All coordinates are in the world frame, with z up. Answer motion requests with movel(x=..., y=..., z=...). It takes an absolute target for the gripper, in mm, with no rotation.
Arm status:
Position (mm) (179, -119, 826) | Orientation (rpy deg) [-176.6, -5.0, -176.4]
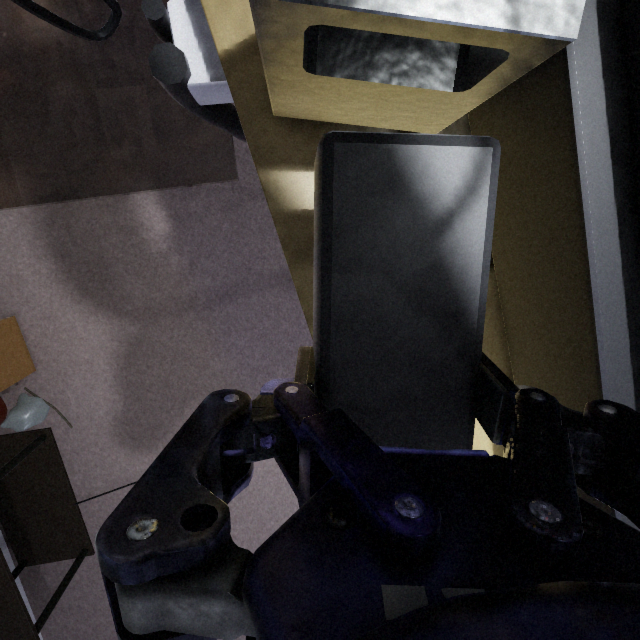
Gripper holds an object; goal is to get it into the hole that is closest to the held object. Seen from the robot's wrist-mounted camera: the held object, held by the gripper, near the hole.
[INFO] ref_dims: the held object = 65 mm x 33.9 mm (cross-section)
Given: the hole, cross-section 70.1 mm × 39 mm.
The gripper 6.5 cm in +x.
movel(x=244, y=-119, z=826)
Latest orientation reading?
[-176.6, -5.0, -176.4]
